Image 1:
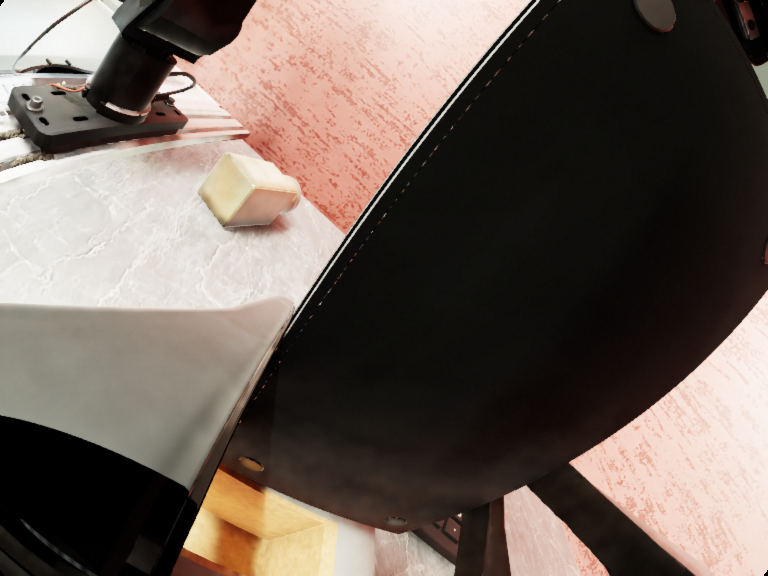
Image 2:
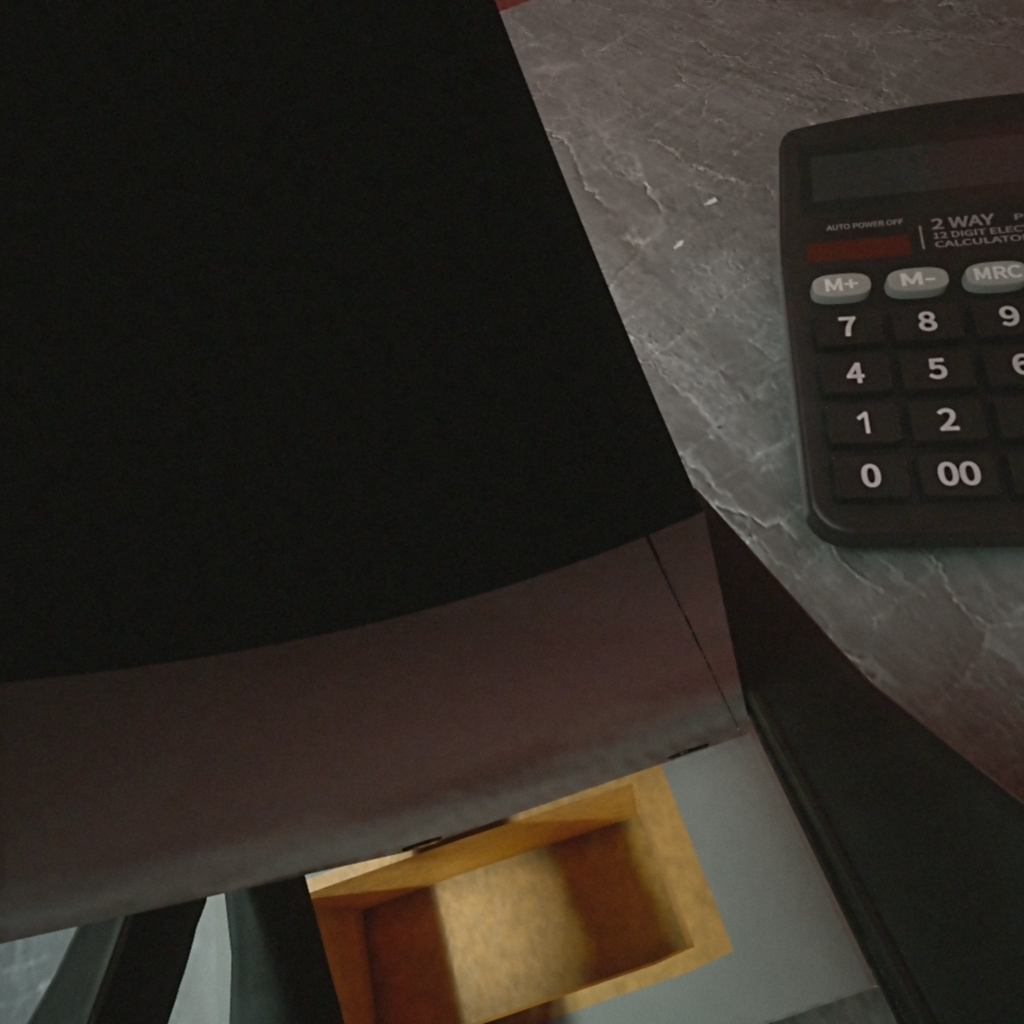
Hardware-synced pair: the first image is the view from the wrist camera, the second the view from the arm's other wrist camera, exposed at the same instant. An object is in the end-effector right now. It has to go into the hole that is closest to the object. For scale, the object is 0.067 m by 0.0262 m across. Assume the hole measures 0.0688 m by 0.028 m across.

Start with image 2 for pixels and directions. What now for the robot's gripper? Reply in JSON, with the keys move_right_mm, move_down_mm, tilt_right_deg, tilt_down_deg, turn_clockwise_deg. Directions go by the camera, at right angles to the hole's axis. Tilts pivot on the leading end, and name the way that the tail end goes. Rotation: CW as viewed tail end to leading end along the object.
{"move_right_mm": -14.3, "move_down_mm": 31.2, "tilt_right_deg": 9, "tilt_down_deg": -11, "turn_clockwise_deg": -1}
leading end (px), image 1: (319,472)
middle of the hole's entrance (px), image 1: (224,518)
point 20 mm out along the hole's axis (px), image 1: (258,504)
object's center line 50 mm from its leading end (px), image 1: (416,404)
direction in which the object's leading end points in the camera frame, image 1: [-0.57, 0.68, 0.47]
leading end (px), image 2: (546,724)
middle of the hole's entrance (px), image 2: (478,923)
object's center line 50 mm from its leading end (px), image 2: (431,698)
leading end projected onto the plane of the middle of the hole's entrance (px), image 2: (553,738)
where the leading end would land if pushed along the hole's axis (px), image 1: (301,481)
